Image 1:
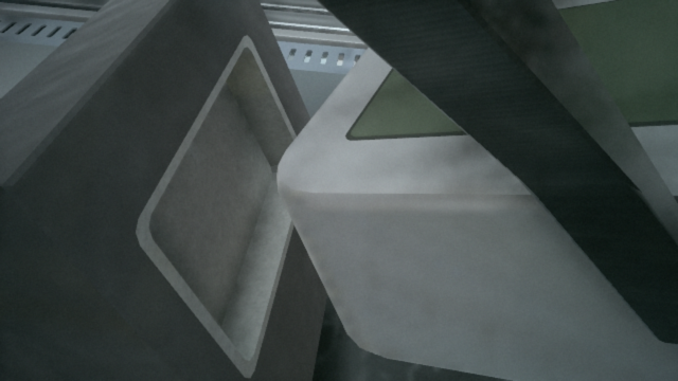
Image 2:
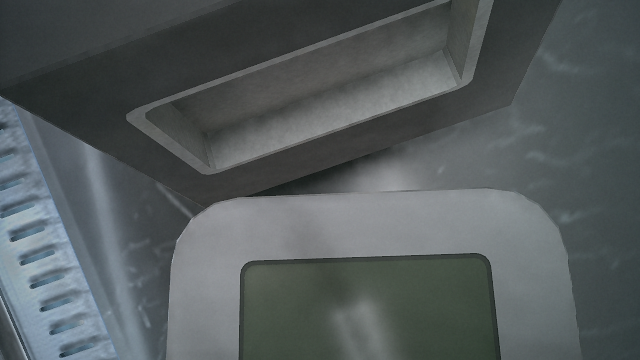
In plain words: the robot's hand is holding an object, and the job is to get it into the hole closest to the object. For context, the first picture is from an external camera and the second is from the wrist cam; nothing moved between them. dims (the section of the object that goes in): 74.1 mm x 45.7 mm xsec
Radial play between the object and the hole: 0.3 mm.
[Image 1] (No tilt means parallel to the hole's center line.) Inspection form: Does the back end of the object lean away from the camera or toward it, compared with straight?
The back end leans 13.5° toward the camera.
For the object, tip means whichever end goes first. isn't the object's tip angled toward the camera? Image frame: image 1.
no
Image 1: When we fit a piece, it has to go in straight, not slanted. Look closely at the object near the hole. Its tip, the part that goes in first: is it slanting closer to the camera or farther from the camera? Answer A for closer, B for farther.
B
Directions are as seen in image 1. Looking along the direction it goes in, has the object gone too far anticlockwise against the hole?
No
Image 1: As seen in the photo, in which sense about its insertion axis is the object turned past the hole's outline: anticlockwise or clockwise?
clockwise
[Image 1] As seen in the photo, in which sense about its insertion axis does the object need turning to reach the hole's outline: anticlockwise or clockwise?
anticlockwise
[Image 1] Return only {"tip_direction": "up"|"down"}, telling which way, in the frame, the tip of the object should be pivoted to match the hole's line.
{"tip_direction": "down"}
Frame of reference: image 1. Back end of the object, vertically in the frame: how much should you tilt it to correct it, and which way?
8.4°, up
